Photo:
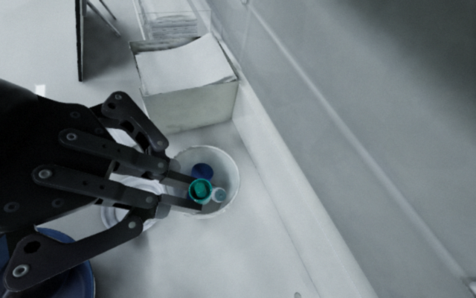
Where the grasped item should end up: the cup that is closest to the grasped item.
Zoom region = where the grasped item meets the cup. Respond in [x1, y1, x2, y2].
[60, 48, 310, 298]
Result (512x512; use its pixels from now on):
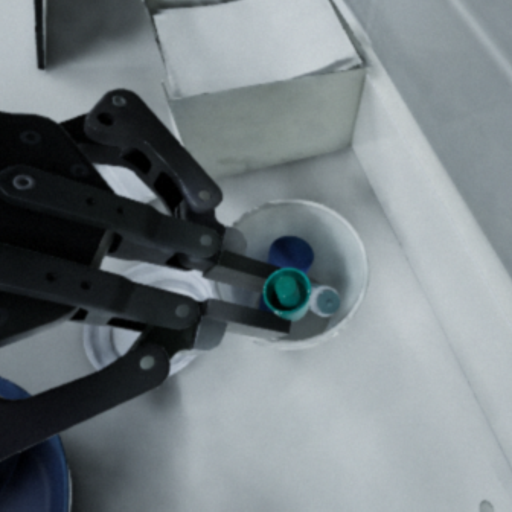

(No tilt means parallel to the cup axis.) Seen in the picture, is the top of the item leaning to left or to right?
left

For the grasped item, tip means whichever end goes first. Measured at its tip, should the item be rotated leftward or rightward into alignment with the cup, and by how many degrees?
Leftward, 4.6°

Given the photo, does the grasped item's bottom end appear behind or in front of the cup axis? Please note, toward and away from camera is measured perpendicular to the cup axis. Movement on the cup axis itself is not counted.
in front

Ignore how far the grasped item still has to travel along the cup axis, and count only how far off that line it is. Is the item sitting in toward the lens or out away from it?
in
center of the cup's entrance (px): [292, 265]
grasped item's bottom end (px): [292, 304]
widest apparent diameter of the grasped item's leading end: 35 px
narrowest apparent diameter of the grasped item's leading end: 32 px
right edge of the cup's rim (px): [364, 261]
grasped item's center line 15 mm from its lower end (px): [289, 295]

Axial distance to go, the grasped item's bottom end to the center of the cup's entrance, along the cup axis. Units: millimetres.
Hard to tell at this size: roughly 28 to 51 mm. A closer look would settle it.
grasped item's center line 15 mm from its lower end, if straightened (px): [292, 295]
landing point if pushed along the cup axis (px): [292, 321]
